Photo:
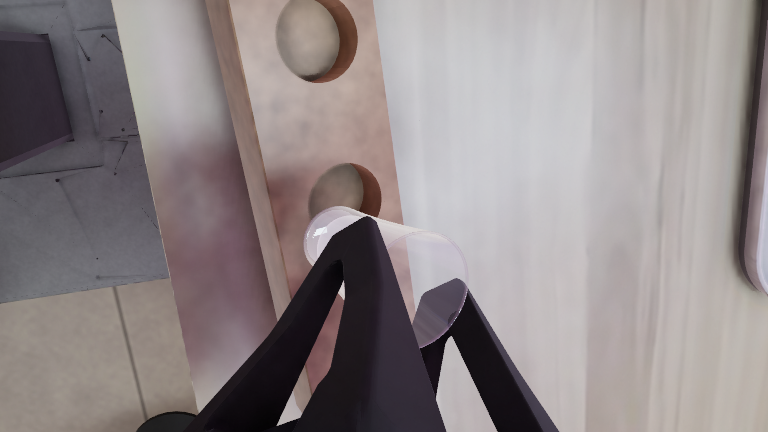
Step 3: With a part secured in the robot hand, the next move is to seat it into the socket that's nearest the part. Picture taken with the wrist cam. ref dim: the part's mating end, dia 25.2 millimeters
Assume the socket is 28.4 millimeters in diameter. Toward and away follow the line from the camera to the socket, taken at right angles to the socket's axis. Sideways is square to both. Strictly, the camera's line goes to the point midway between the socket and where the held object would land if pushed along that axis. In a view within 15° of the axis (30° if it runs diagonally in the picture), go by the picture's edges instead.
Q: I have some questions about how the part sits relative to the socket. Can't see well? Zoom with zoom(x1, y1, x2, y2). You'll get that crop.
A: zoom(220, 110, 450, 340)
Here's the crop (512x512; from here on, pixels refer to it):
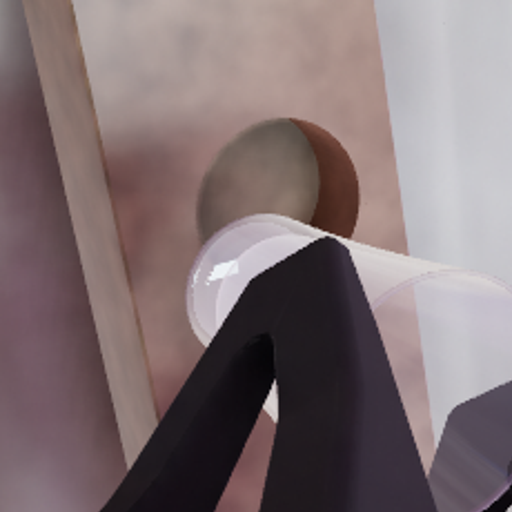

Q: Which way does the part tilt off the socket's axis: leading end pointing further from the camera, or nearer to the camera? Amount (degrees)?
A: 1° nearer

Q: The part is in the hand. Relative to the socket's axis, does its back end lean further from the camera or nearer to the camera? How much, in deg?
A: 1° further

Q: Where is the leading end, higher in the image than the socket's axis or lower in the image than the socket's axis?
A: lower

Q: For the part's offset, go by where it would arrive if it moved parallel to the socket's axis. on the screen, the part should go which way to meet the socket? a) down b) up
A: b
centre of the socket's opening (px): (280, 207)
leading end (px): (255, 286)
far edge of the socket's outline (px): (347, 245)
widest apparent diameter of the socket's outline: 179 px
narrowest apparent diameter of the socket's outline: 159 px
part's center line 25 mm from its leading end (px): (327, 334)
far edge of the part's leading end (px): (313, 317)
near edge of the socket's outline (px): (208, 165)
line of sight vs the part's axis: 29°
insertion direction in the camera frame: [-0.47, -0.22, 0.85]
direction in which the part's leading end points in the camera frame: [-0.48, -0.23, 0.85]
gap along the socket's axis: 5 mm
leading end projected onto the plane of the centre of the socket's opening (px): (243, 279)
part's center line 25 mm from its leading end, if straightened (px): (327, 332)
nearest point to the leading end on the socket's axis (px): (293, 213)
